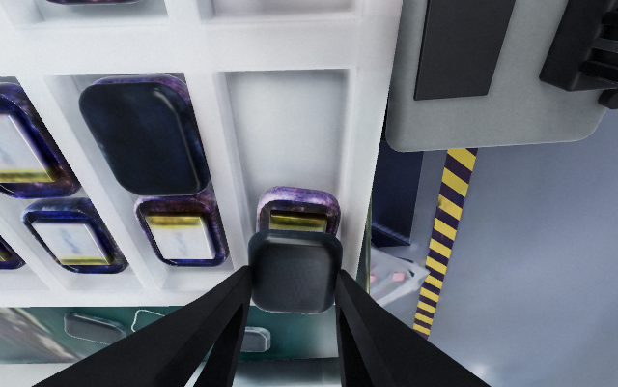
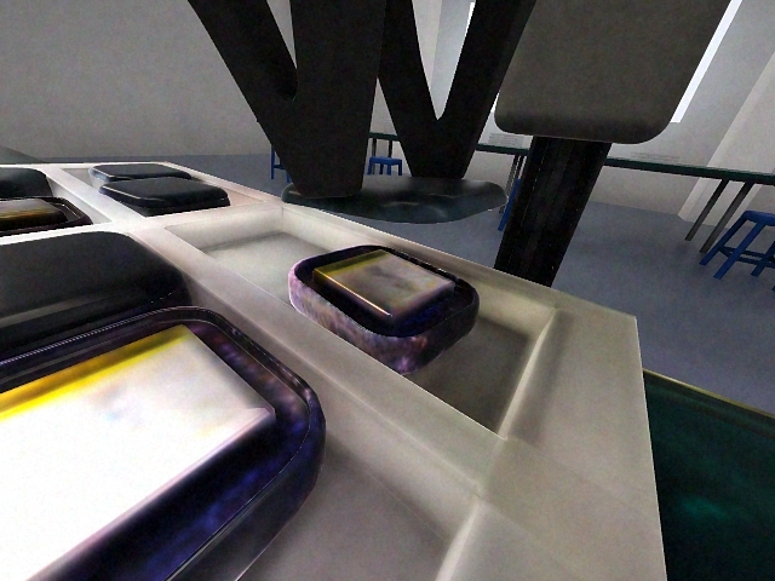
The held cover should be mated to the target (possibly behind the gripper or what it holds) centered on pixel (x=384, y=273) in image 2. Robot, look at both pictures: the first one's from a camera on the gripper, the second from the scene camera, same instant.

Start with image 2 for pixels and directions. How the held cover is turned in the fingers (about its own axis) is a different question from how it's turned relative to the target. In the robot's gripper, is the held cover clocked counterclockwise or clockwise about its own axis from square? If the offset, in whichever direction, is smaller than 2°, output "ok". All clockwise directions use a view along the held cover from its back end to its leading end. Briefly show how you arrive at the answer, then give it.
Across its leading end, its midline runs from (329, 191) to (487, 211)
Square in the fingers, that would run from (328, 191) to (487, 211)
So it's rolled about 1° clockwise
Answer: ok
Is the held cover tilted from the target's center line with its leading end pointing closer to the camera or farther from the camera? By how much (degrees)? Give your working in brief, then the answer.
If it were straight, the held cover would be seen about 78° from end-on
It's seen about 82° from end-on
Its back end leans 82 - 78 = 4° farther from the camera, so its leading end points closer to the camera
Answer: Closer, 4°
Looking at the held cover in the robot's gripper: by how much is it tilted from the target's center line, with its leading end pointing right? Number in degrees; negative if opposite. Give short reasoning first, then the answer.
Leading end at (391, 199)
10 mm back along its center line: (392, 152)
If it were straight, that would be at (396, 152)
The difference has a component of 4.0 px left
At about 4.58 px/mm, that's 4.0 / 4.58 = 0.9 mm
Its back end leans asin(0.9 / 10) = 5° that way, so its leading end points right
Answer: 5
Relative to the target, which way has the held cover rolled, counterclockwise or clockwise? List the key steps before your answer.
Across its leading end, its midline runs from (329, 191) to (487, 211)
Matched to the target, that would run from (332, 191) to (484, 212)
So it's rolled about 3° counterclockwise
Answer: Counterclockwise
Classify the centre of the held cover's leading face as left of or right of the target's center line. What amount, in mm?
Right, 0.1 mm
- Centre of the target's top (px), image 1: (296, 240)
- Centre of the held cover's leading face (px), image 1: (294, 273)
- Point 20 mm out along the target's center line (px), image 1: (294, 274)
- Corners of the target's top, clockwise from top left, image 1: (269, 214), (328, 220), (320, 262), (267, 258)
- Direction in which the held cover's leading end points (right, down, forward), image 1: [0.01, -0.50, 0.87]
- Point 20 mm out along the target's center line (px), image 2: (391, 196)
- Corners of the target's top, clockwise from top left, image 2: (310, 267), (380, 246), (458, 279), (390, 316)
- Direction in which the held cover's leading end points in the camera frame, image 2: [0.00, 0.90, 0.44]
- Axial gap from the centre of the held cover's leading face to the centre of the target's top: 19.4 mm
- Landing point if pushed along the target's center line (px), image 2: (385, 273)
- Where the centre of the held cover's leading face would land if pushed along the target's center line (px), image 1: (296, 240)
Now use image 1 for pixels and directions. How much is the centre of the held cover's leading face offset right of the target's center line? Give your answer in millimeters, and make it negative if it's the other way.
0.1
